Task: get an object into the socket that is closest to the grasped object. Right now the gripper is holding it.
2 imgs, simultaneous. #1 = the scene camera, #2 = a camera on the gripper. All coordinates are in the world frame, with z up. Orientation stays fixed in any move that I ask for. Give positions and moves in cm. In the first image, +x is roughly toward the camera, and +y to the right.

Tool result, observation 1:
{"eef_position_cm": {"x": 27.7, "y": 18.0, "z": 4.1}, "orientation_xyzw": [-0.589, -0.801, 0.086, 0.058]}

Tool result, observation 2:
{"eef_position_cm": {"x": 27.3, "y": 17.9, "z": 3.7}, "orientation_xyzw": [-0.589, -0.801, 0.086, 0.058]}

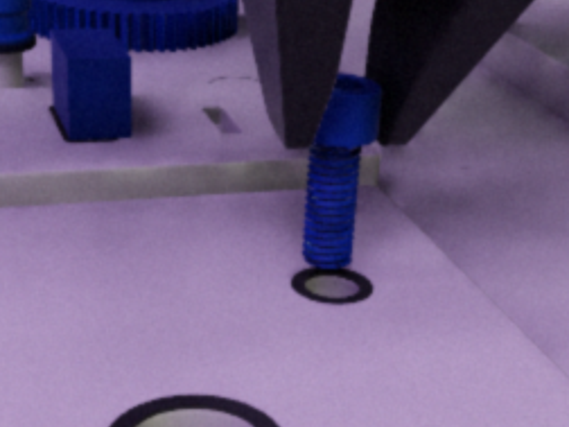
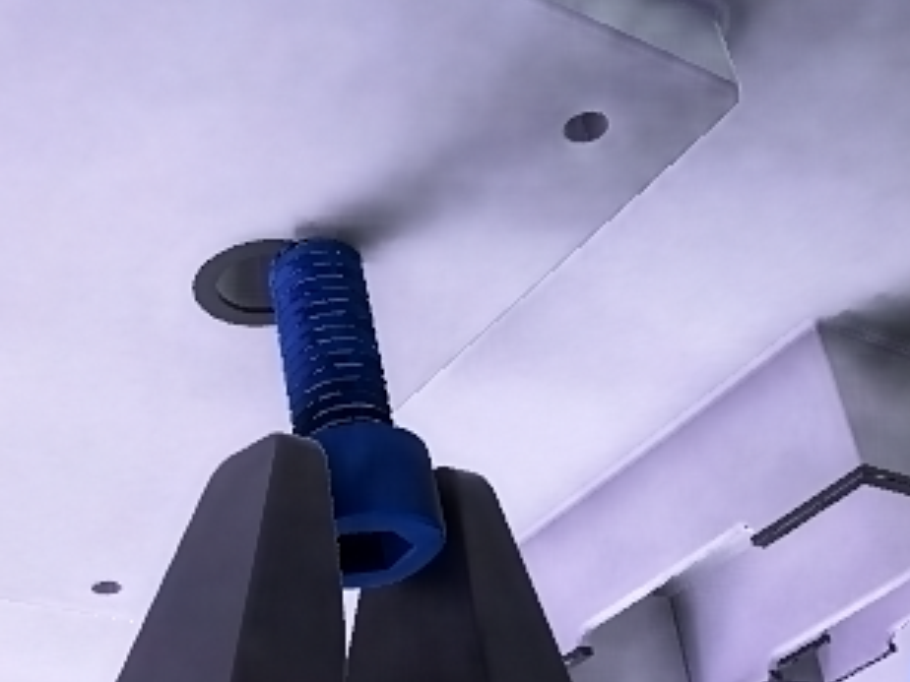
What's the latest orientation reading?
[-0.589, -0.801, 0.086, 0.058]
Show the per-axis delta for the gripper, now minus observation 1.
{"x": -0.4, "y": -0.1, "z": -0.4}
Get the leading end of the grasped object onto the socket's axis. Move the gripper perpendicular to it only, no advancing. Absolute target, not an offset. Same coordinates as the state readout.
{"x": 27.9, "y": 18.0, "z": 3.7}
